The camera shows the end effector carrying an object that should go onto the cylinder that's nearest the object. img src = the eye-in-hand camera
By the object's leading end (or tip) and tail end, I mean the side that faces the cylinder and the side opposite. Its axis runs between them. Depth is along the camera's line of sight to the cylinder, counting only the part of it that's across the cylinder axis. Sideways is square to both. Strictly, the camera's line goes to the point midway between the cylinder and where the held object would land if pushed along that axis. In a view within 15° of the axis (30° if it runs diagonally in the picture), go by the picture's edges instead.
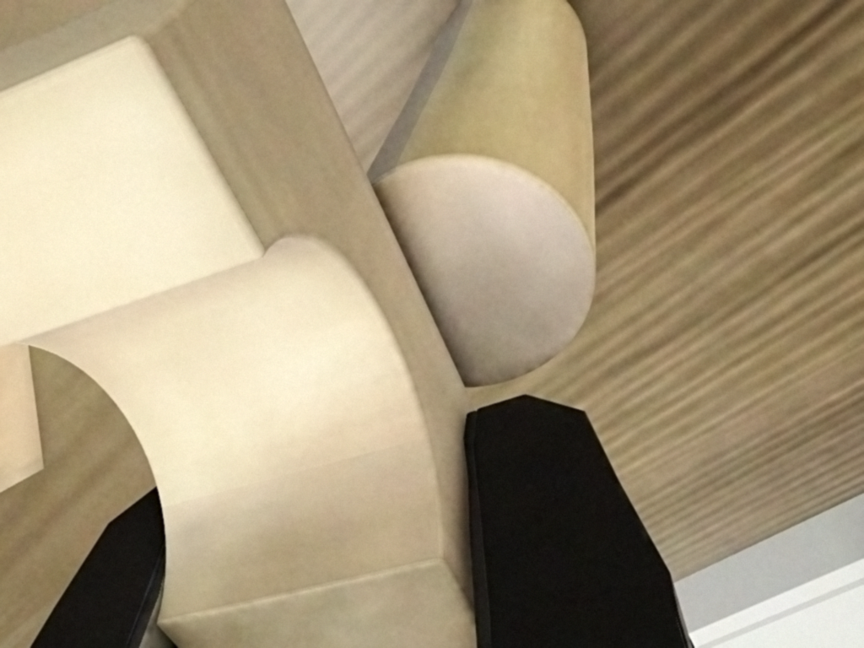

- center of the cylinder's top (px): (459, 285)
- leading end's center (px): (275, 281)
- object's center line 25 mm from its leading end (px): (214, 439)
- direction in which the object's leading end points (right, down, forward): [0.04, -0.56, 0.82]
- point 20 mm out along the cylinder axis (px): (434, 400)
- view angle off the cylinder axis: 32 deg
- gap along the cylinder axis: 4 mm
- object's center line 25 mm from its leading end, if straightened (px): (185, 436)
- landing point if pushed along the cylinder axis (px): (285, 263)
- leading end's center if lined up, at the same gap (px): (455, 304)
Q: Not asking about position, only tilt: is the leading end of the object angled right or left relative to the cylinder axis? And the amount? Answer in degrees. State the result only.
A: left, 5 deg
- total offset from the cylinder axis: 20 mm
